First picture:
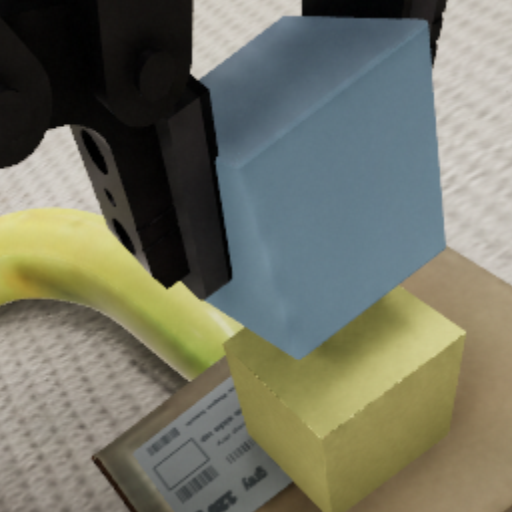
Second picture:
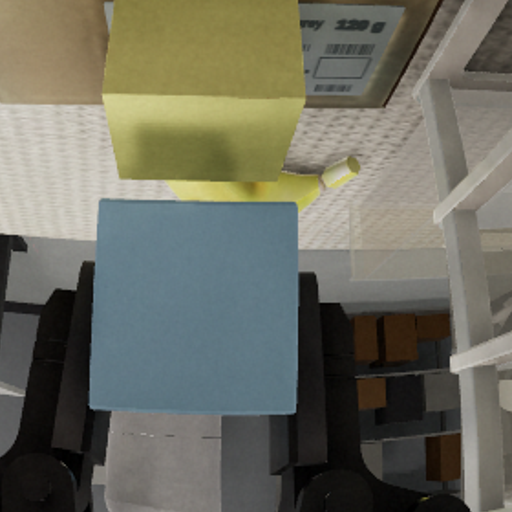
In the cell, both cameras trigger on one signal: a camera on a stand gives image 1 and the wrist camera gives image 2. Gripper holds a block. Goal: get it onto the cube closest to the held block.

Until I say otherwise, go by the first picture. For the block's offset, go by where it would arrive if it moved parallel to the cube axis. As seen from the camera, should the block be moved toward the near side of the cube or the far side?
near
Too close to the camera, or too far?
Too far.
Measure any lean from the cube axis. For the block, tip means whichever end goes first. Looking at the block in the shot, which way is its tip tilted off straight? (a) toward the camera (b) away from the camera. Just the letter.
a
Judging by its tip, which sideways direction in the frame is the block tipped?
Right
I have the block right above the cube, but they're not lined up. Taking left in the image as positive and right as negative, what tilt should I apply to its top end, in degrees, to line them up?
-6.9°
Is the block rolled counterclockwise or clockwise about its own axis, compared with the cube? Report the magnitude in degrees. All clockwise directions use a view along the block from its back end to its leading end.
1.3 degrees counterclockwise
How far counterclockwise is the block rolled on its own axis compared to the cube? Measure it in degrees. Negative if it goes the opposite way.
1.3
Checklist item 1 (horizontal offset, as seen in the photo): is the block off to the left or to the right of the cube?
Left
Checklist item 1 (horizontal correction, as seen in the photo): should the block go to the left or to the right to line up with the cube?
Right
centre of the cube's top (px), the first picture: [335, 337]
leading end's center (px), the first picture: [314, 277]
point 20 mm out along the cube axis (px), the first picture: [328, 260]
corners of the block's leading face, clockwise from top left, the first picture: [202, 301], [327, 206], [448, 248], [299, 363]
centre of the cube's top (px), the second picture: [201, 145]
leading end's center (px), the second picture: [197, 215]
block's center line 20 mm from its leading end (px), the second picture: [195, 319]
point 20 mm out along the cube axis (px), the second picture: [199, 243]
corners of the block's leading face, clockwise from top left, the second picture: [97, 197], [298, 200], [273, 228], [122, 225]
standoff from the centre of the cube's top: 12.5 mm
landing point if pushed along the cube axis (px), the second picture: [198, 157]
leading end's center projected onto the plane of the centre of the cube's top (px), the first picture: [319, 323]
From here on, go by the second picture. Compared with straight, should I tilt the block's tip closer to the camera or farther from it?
Farther from the camera.
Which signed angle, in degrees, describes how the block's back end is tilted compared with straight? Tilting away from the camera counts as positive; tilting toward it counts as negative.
+12.2°
